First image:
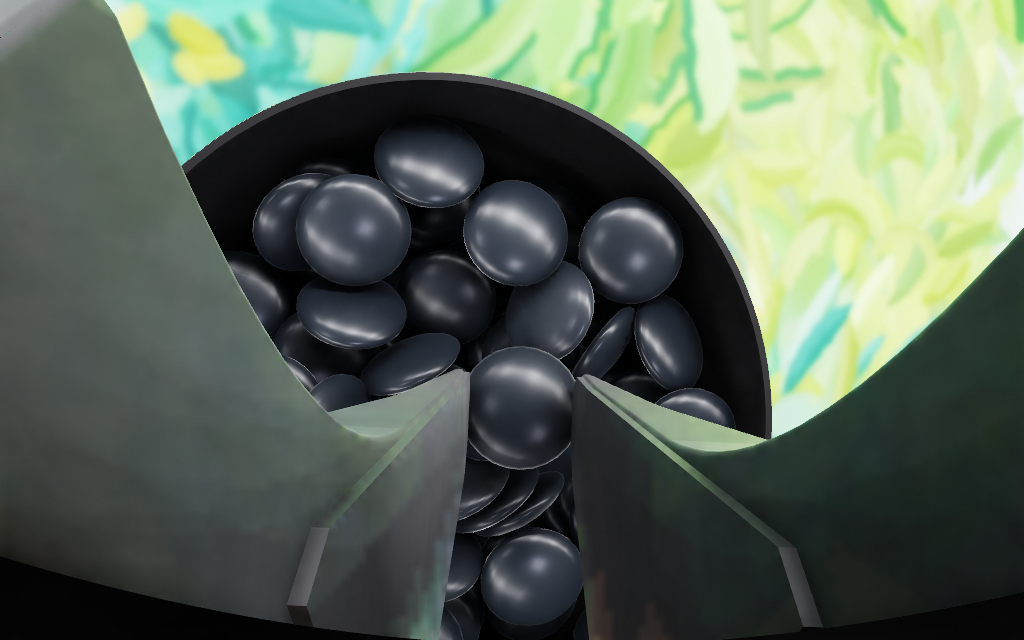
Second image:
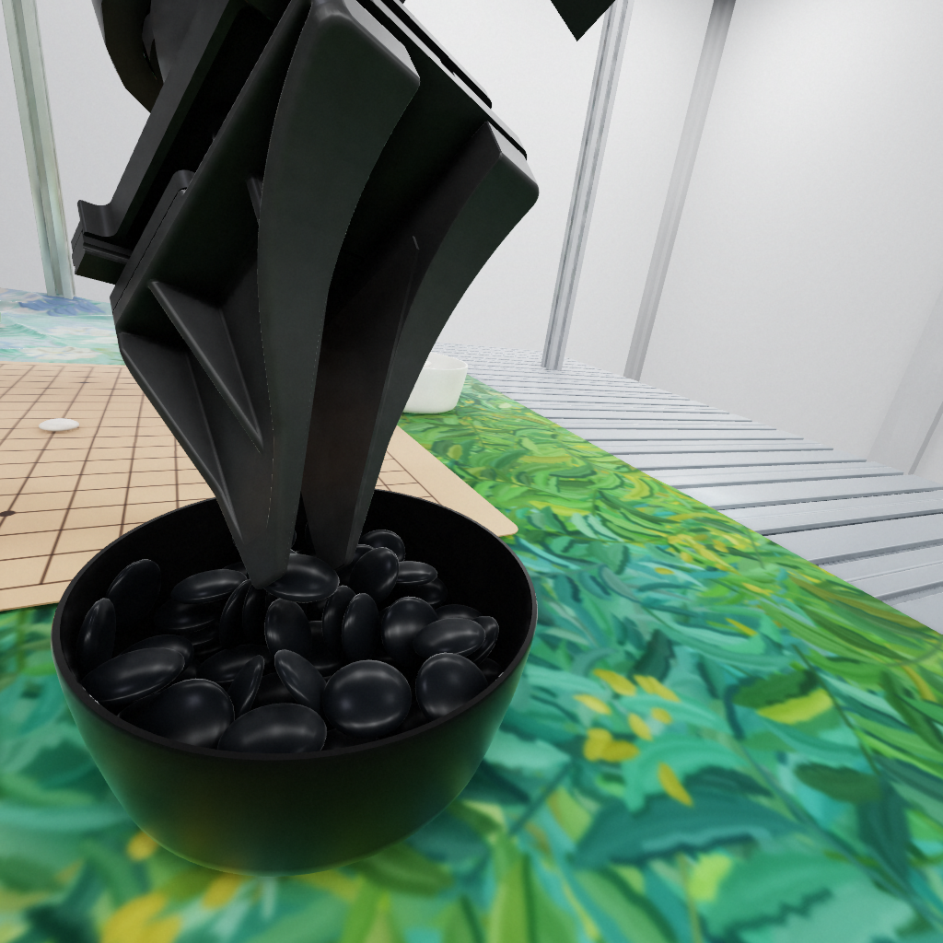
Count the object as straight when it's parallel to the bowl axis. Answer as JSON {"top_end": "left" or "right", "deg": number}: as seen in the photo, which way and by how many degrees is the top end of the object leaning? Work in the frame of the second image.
{"top_end": "right", "deg": 10}
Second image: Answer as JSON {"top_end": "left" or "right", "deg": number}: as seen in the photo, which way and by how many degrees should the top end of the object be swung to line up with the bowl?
{"top_end": "left", "deg": 10}
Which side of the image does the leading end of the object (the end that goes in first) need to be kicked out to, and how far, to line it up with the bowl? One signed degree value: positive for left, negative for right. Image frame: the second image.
-10°
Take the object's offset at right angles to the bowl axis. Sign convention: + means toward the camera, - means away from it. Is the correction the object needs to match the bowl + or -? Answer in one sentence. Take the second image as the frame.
The correction is -.
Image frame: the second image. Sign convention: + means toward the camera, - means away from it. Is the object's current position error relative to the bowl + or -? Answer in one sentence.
The error is +.
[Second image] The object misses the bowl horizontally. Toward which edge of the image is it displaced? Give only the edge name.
left
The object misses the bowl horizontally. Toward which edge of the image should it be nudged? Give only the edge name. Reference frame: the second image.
right
